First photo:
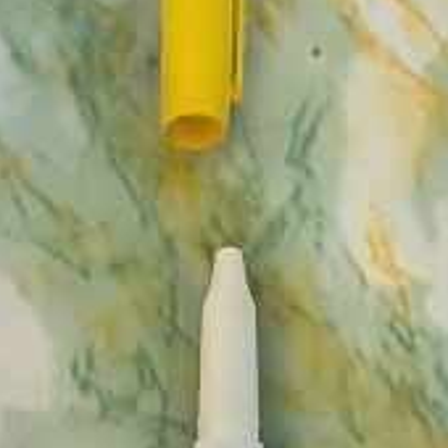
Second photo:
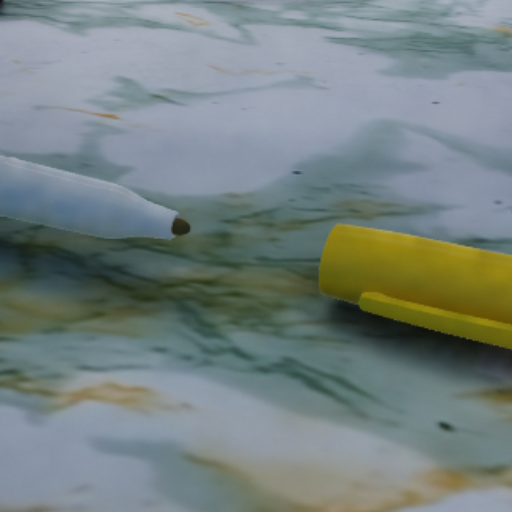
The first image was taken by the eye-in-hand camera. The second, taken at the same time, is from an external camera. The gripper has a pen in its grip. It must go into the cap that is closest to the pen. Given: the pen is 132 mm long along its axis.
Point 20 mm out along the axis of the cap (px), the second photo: (203, 230)
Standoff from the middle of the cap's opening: 19.7 mm
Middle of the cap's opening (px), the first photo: (195, 132)
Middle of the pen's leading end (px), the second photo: (190, 229)
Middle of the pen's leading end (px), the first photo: (229, 238)
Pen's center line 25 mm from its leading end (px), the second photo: (35, 193)
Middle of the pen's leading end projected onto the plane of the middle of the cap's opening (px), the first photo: (229, 126)
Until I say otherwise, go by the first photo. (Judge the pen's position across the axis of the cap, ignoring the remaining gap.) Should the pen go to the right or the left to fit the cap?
It should go to the left.
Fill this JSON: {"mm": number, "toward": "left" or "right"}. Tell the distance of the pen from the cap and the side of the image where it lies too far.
{"mm": 5.6, "toward": "right"}
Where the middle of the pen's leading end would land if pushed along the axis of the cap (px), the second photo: (319, 258)
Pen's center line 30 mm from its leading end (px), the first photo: (228, 425)
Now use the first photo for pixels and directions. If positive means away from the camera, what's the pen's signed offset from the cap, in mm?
-1.7 mm
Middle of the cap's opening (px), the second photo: (330, 258)
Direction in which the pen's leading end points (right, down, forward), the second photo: [0.96, 0.20, -0.21]
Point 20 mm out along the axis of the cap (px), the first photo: (193, 244)
